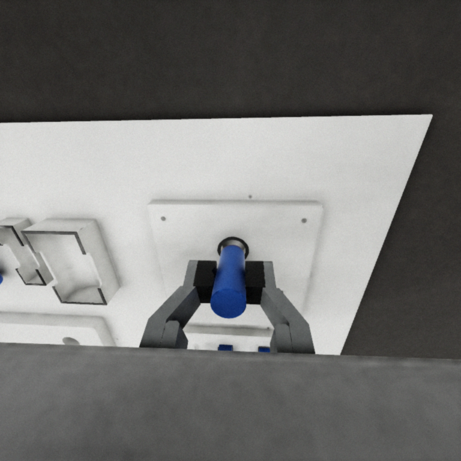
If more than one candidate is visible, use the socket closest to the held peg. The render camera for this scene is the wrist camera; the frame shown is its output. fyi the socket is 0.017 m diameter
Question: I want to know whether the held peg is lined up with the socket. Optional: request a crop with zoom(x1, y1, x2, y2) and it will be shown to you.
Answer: zoom(150, 200, 300, 350)
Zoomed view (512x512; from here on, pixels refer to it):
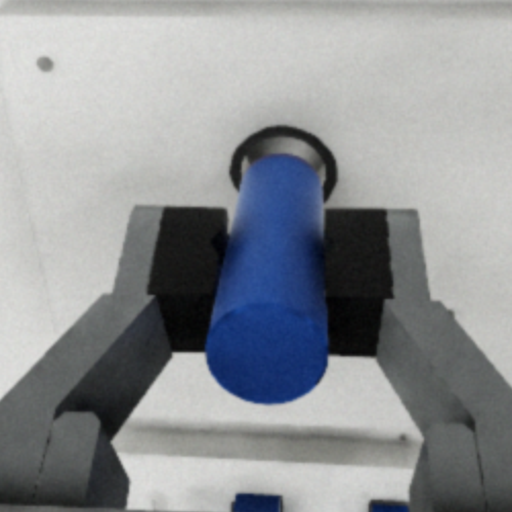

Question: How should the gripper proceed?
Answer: Tilt the held peg's tail end 9° further from the camera, pivoting on its leading end. Then push it straight in.

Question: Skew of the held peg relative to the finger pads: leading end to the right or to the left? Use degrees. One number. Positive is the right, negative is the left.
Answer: 0
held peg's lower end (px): (281, 189)
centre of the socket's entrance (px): (283, 172)
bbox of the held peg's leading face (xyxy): [240, 151, 322, 226]
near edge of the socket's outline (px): (287, 136)
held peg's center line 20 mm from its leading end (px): (276, 242)
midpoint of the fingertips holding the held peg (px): (276, 222)
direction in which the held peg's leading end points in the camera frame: [0.05, -0.33, 0.94]
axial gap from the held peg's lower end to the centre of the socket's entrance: 6 mm
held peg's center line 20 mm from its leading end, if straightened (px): (274, 257)
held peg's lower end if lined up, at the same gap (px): (281, 190)
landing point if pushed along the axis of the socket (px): (283, 172)
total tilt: 9°
